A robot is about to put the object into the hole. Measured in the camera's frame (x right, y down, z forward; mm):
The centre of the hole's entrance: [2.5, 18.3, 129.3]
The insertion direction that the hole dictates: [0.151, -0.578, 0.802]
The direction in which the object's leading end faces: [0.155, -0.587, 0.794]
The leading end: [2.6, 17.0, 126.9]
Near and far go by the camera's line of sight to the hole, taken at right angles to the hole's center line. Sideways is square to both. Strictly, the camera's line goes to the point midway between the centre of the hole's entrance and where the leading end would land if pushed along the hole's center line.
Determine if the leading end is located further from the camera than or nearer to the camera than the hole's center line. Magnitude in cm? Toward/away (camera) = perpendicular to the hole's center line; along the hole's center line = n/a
0.25 cm nearer
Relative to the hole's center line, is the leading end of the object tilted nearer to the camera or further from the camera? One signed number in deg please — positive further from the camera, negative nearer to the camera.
-1
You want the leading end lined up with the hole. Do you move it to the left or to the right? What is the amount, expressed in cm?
0.00 cm
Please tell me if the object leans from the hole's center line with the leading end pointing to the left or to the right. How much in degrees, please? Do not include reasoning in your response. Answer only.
0°
